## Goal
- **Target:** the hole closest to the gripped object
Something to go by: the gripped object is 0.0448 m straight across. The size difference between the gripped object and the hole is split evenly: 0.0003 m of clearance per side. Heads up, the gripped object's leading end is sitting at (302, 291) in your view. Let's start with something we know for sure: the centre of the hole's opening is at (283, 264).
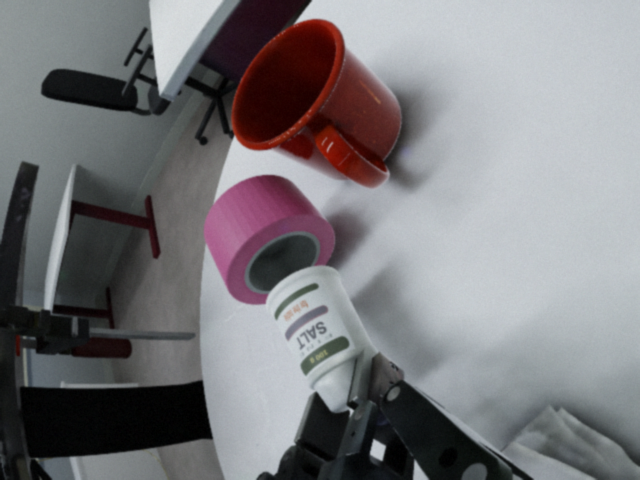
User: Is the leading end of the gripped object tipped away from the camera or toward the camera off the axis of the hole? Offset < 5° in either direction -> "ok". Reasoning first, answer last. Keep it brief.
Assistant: Leading end at (302, 291)
50 mm back along its center line: (344, 369)
If it were straight, that would be at (353, 363)
The difference has a component of 0.4 px away from the camera
At about 0.49 px/mm, that's 0.4 / 0.49 = 0.8 mm
Its rear end leans asin(0.8 / 50) = 1° that way, so its leading end points toward the camera
Answer: ok

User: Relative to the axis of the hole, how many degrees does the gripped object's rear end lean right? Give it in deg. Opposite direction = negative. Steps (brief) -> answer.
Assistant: Leading end at (302, 291)
50 mm back along its center line: (344, 369)
If it were straight, that would be at (353, 363)
The difference has a component of 10.8 px left
At about 2.03 px/mm, that's 10.8 / 2.03 = 5.3 mm
Its rear end leans asin(5.3 / 50) = 6° that way, so its leading end points right
Answer: -6
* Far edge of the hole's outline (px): (295, 281)
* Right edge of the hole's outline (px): (315, 243)
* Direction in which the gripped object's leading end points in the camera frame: [-0.43, -0.70, 0.57]

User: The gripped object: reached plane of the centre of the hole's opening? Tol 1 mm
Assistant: No
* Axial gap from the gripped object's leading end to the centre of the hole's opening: 22.7 mm
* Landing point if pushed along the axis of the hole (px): (284, 263)
